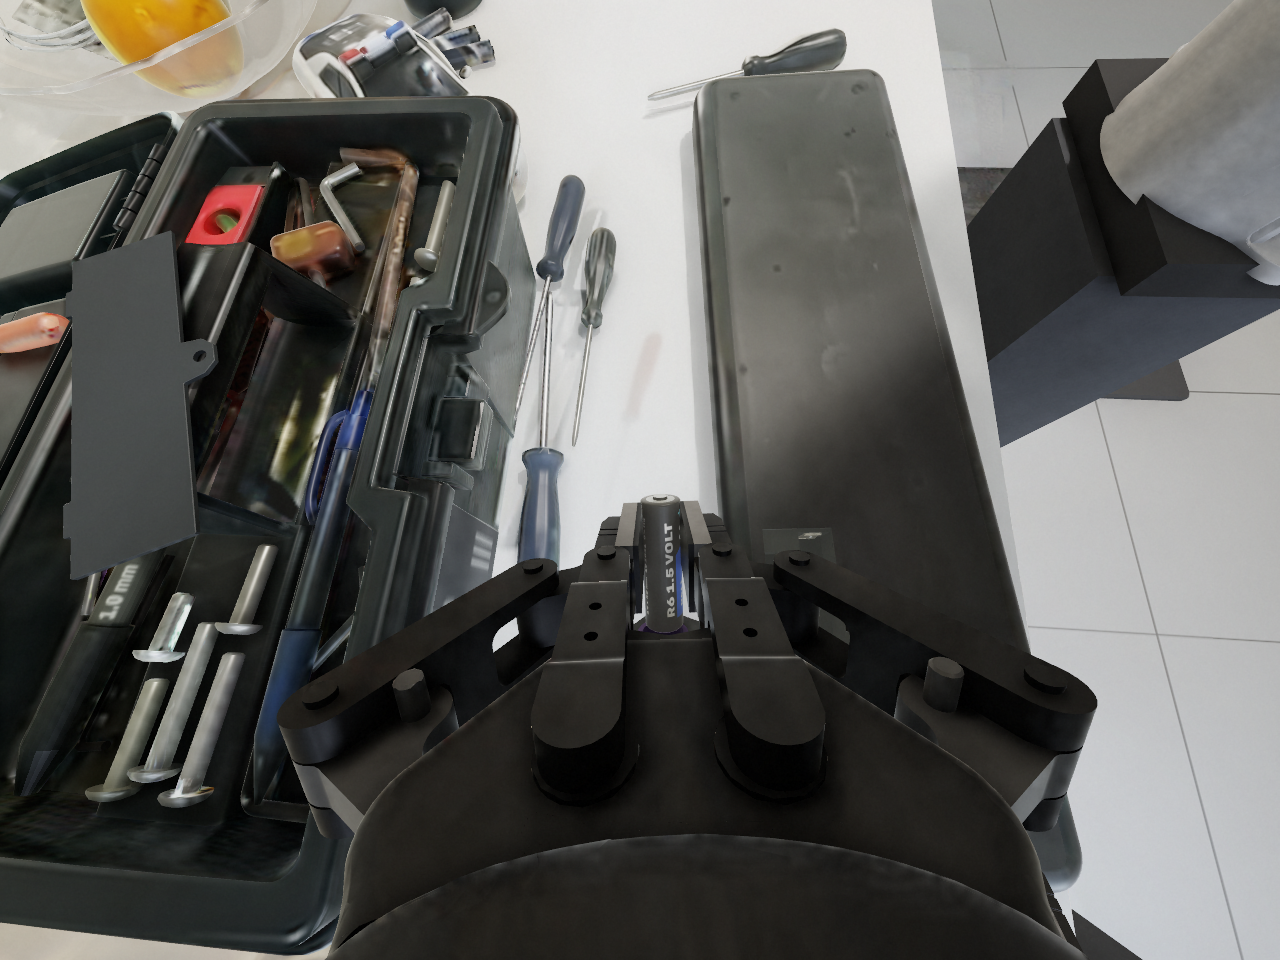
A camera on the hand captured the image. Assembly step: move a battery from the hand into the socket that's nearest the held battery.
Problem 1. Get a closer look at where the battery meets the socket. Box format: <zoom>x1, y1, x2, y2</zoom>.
<zoom>580, 490, 760, 670</zoom>
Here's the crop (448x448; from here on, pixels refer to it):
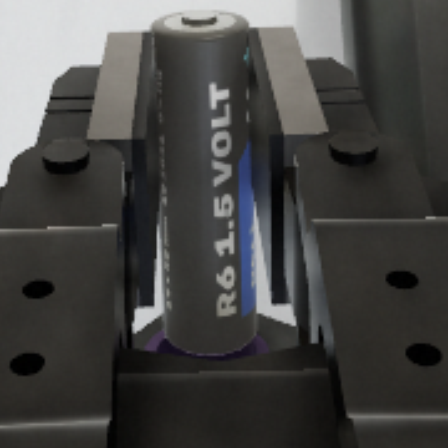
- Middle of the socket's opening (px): (206, 352)
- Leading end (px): (210, 331)
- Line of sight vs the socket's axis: 58°
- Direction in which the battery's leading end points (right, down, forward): [0.04, 0.97, 0.23]
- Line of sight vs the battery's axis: 59°
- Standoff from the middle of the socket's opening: 1.0 mm
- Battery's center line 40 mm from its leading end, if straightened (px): (204, 78)
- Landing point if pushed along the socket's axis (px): (210, 338)
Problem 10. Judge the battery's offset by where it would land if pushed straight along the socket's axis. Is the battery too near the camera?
No
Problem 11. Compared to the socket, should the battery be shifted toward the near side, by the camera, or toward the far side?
Toward the near side, 3.9 mm.
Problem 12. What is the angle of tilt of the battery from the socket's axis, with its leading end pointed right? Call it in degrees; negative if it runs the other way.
0
